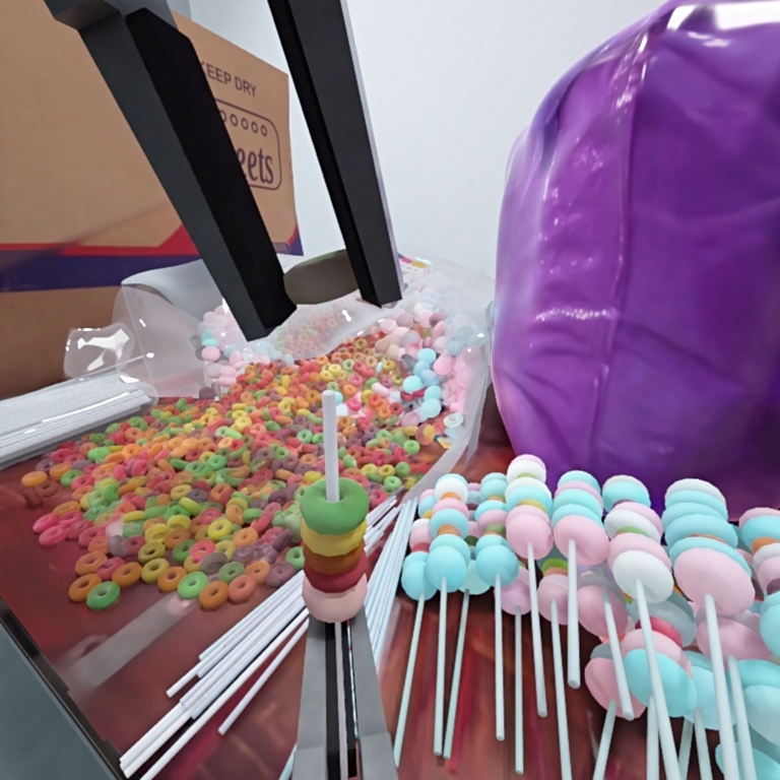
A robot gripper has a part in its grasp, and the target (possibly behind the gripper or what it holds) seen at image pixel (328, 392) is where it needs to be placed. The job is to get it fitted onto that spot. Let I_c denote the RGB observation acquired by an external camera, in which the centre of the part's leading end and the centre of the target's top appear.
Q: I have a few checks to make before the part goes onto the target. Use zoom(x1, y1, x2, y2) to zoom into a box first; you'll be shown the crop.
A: zoom(220, 230, 460, 470)
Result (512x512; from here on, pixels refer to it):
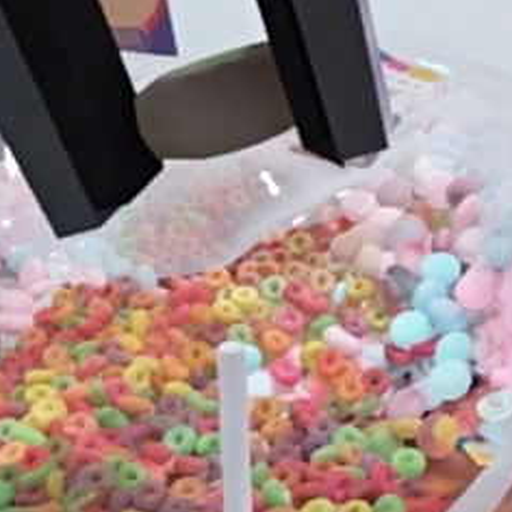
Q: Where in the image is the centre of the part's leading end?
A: (242, 138)
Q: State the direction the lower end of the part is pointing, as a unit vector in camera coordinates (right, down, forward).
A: [0.28, 0.86, 0.44]
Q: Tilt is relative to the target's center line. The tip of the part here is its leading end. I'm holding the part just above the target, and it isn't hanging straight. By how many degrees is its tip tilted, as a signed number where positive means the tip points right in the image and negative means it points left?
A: 17°
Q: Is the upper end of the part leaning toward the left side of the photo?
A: Yes
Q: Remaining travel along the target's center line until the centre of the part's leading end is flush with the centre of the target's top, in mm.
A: 22.3 mm
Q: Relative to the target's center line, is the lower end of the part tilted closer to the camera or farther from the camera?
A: Farther
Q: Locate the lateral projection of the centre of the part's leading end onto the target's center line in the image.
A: (219, 138)
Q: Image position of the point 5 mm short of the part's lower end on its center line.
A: (224, 87)
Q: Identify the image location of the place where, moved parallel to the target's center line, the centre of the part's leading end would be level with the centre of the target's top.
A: (251, 346)
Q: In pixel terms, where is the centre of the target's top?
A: (230, 346)
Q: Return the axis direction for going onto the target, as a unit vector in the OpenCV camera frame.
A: [-0.01, 0.92, 0.38]
